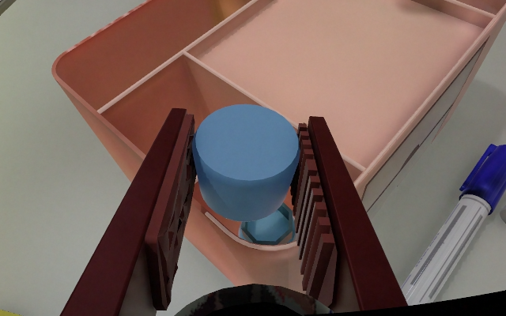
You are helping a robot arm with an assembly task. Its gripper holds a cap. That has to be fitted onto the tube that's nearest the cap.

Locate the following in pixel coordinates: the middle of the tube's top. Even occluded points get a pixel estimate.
x=267, y=219

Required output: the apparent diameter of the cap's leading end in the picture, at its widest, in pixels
85 px

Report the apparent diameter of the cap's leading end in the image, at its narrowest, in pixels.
70 px

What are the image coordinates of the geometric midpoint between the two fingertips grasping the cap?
x=246, y=148

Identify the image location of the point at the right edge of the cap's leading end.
x=285, y=183

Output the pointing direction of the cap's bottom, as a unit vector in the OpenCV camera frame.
[-0.06, 0.64, 0.77]

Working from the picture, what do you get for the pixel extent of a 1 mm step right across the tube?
2.6

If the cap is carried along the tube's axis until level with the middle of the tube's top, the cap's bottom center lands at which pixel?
x=252, y=228

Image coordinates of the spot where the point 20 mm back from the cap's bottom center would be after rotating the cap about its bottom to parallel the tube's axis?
x=236, y=148

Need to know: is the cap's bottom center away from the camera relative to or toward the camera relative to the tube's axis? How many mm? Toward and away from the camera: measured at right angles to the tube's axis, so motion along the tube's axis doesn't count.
toward, 2.4 mm

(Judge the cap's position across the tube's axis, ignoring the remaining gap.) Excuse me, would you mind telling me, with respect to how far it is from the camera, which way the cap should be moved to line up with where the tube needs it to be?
Farther from the camera

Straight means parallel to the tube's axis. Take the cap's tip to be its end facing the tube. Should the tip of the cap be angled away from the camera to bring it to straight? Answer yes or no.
yes

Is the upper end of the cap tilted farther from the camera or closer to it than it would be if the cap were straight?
farther

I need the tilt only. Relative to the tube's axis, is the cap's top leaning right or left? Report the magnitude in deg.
right, 9 degrees
